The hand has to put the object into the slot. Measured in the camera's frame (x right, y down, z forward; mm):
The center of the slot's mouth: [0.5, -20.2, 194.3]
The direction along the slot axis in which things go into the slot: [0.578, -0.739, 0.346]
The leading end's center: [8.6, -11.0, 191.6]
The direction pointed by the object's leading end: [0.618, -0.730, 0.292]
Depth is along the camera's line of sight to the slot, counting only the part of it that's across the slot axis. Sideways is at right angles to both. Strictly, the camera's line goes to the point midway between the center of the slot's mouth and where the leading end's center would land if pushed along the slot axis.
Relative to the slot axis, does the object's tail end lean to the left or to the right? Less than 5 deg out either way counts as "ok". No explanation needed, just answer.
ok
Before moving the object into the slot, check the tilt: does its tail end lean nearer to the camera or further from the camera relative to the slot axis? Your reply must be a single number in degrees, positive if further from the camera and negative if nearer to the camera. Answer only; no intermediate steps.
+3
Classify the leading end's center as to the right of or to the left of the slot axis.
right
